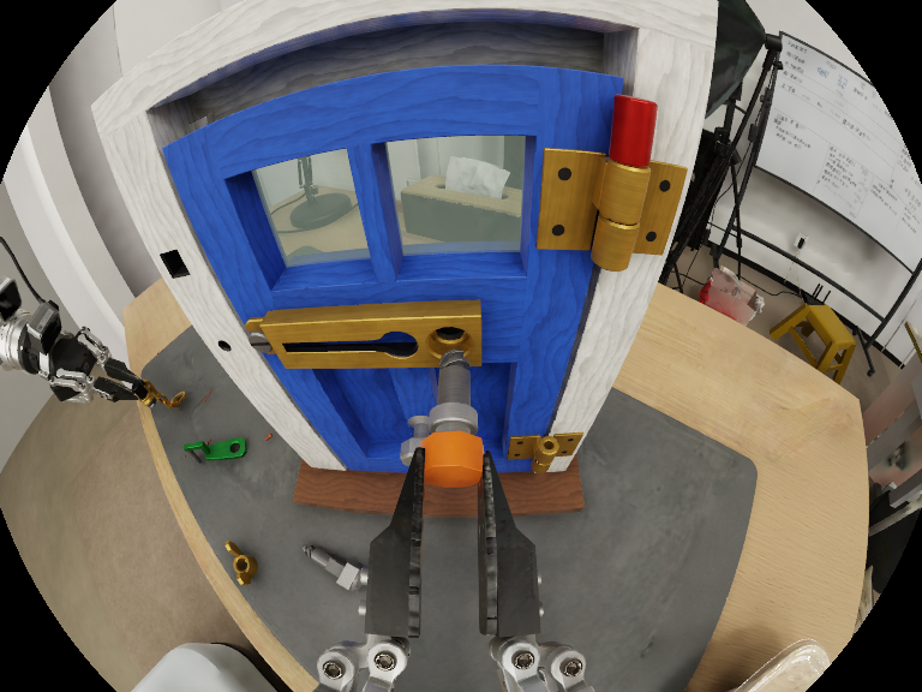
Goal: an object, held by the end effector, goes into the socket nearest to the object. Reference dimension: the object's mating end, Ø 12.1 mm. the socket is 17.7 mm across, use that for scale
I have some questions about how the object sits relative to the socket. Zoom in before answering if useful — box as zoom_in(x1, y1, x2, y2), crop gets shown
zoom_in(380, 280, 540, 440)
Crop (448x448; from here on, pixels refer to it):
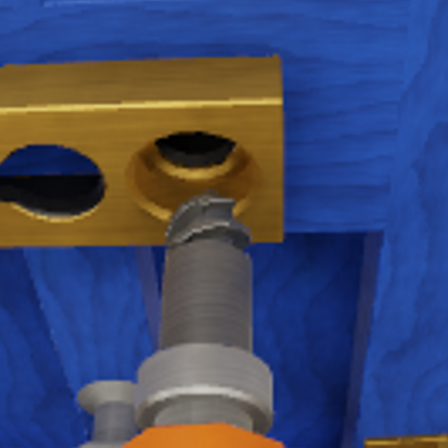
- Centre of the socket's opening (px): (193, 178)
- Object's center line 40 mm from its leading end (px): (203, 438)
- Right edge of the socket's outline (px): (255, 180)
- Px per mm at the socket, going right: 6.9
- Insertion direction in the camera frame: [0.01, -0.74, 0.68]
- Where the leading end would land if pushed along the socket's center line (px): (210, 190)
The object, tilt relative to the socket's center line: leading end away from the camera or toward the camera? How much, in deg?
0°
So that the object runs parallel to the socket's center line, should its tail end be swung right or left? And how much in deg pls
0°
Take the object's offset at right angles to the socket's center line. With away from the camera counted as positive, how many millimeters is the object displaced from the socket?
2.4 mm
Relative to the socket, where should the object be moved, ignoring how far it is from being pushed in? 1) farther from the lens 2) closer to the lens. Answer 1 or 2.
2
